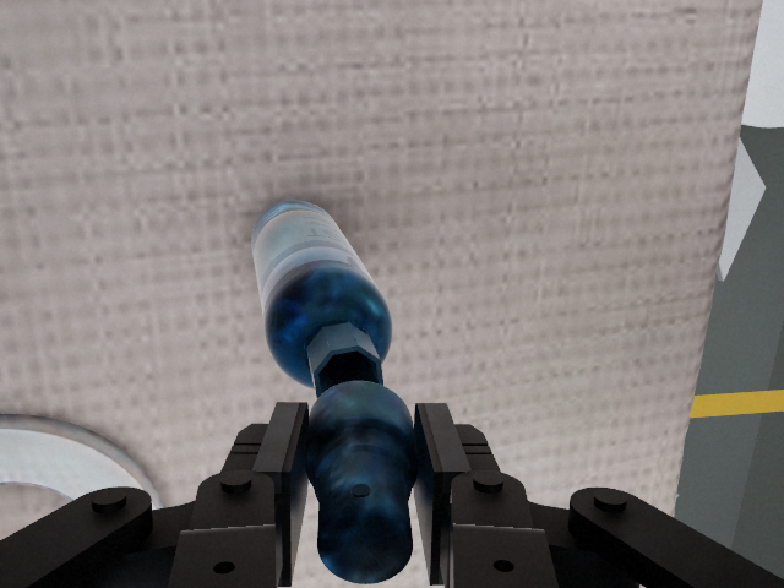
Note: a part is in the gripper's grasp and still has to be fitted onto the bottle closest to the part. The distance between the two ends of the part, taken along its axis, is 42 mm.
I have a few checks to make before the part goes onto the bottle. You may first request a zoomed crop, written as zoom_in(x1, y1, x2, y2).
zoom_in(190, 238, 540, 588)
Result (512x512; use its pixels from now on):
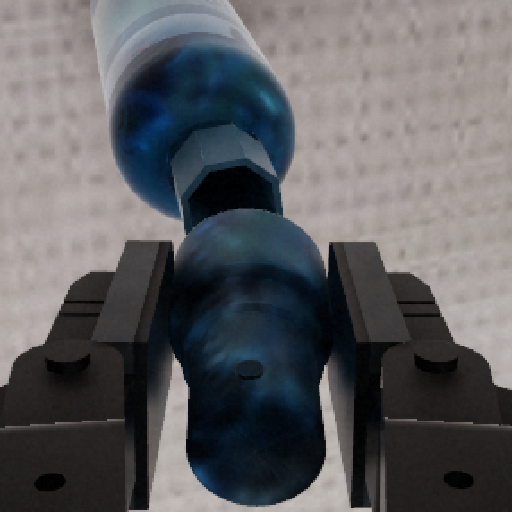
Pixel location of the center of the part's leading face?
(249, 273)
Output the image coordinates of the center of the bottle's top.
(232, 207)
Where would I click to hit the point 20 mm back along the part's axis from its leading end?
(249, 347)
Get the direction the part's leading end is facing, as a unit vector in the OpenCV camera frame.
[-0.03, -0.35, 0.94]
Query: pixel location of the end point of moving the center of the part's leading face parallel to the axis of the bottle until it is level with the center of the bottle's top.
(230, 219)
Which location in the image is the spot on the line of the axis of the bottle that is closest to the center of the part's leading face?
(252, 260)
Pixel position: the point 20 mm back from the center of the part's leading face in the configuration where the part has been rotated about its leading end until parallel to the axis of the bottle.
(275, 343)
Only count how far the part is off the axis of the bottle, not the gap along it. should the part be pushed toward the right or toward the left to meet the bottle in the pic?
toward the right
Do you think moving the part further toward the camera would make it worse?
No
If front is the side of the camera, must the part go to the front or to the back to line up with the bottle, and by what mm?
To the front, 2 mm.
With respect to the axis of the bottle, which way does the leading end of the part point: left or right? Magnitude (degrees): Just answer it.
right, 11 degrees
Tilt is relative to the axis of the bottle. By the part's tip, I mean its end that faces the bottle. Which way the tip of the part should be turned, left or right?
It should be turned to the left.
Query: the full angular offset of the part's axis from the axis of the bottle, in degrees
11 degrees
